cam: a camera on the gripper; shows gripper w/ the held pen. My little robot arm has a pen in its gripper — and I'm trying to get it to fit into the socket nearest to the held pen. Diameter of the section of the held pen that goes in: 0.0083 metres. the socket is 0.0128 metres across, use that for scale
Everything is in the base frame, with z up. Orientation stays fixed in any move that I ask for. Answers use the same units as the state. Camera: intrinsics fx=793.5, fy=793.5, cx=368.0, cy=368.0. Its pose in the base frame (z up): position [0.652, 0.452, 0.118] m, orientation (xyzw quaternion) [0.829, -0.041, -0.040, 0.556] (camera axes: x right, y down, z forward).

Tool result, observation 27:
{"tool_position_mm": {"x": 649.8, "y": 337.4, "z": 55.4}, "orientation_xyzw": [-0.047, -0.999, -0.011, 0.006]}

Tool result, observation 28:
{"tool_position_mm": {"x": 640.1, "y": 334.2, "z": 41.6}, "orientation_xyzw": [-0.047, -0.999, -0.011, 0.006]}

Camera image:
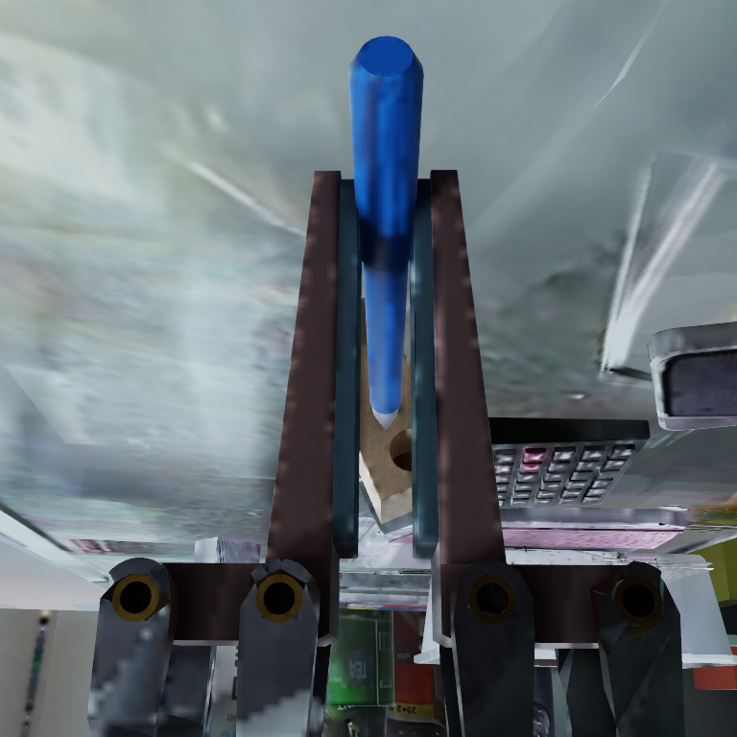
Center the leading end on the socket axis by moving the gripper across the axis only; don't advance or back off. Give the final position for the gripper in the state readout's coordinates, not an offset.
{"x": 647.7, "y": 333.5, "z": 46.4}
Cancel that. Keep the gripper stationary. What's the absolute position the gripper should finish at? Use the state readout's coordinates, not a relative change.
{"x": 640.1, "y": 334.2, "z": 41.6}
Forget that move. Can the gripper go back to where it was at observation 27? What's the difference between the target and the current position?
{"x": 9.7, "y": 3.2, "z": 13.8}
